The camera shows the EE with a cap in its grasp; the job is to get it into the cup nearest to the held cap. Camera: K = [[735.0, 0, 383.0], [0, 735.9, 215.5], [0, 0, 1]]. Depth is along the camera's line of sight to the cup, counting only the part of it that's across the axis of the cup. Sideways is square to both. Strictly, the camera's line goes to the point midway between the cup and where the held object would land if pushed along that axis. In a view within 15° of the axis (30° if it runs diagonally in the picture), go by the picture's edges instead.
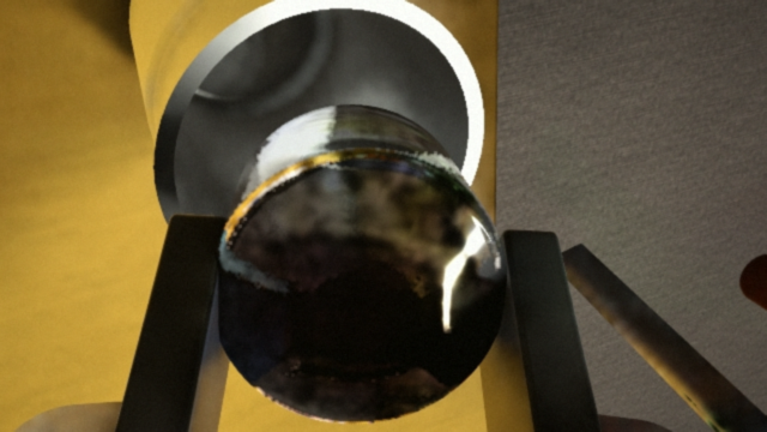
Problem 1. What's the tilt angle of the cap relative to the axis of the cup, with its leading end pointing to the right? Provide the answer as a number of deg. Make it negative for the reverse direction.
8
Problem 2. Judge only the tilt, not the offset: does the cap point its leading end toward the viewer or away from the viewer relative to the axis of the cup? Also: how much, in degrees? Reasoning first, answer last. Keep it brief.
Leading end at (351, 218)
30 mm back along its center line: (363, 304)
If it were straight, that would be at (425, 336)
The difference has a component of 51.2 px toward the viewer
At about 5.66 px/mm, that's 51.2 / 5.66 = 9.0 mm
Its back end leans asin(9.0 / 30) = 17° that way, so its leading end points away from the viewer
So: Away, 17°
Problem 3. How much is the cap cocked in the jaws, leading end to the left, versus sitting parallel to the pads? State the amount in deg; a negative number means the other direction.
2
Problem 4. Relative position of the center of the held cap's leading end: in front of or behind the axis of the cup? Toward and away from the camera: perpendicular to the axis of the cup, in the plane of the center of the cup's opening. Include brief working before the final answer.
Leading end at (351, 218), cup at (329, 158)
Gap along the axis ≈ 11.8 mm
Pushed straight in, it lands at (329, 184)
Its miss has a component of 21.7 px away from the viewer
Scale that way ≈ 4.92 px/mm
Offset = 21.7 / 4.92 = 4.4 mm
So: Behind
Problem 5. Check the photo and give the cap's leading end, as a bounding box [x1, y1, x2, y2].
[232, 103, 464, 322]
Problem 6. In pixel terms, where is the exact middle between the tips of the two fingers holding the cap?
(359, 265)
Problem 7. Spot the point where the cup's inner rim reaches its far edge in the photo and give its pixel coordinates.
(392, 255)
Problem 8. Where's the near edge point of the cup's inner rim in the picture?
(249, 33)
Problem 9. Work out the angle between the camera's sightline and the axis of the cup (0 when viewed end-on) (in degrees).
32°
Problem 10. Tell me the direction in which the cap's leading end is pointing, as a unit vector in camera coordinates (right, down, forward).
[-0.09, -0.35, 0.93]
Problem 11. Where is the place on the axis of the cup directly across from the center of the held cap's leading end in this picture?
(351, 191)
